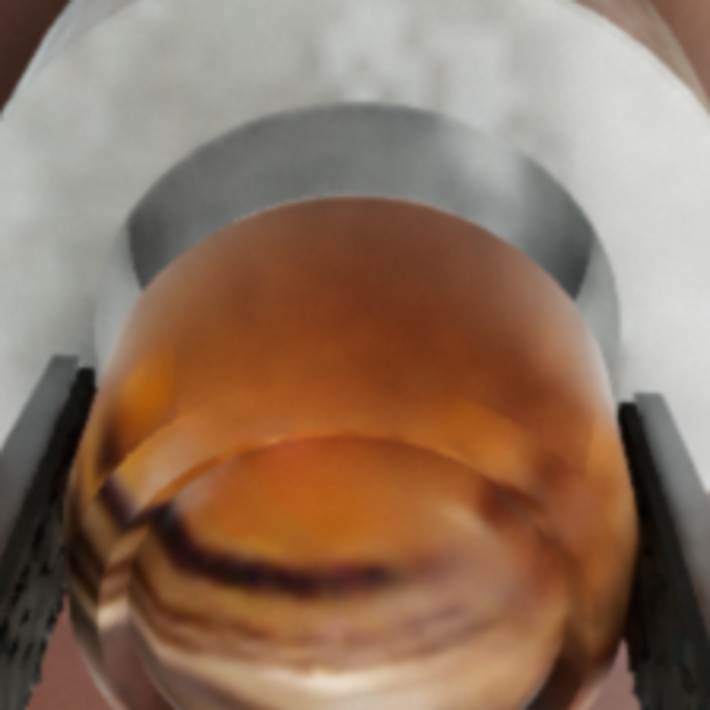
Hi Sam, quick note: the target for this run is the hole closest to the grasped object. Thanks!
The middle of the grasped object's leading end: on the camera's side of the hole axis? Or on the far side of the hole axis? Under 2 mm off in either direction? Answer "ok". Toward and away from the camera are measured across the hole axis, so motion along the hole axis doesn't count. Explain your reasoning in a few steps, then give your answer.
Leading end at (357, 392), hole at (357, 338)
Gap along the axis ≈ 3.4 mm
Pushed straight in, it lands at (357, 376)
Its miss has a component of 38.0 px away from the camera
Scale that way ≈ 6.07 px/mm
Offset = 38.0 / 6.07 = 6.3 mm
So: far side

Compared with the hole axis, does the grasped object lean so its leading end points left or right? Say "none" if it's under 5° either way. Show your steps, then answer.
Leading end at (357, 392)
30 mm back along its center line: (348, 568)
If it were straight, that would be at (353, 566)
The difference has a component of 4.5 px left
At about 8.63 px/mm, that's 4.5 / 8.63 = 0.5 mm
Its tail end leans asin(0.5 / 30) = 1° that way, so its leading end points right
So: none

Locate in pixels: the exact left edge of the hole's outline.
(94, 332)

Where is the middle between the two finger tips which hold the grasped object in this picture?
(352, 456)

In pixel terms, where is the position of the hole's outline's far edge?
(352, 548)

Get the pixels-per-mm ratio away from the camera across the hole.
6.1
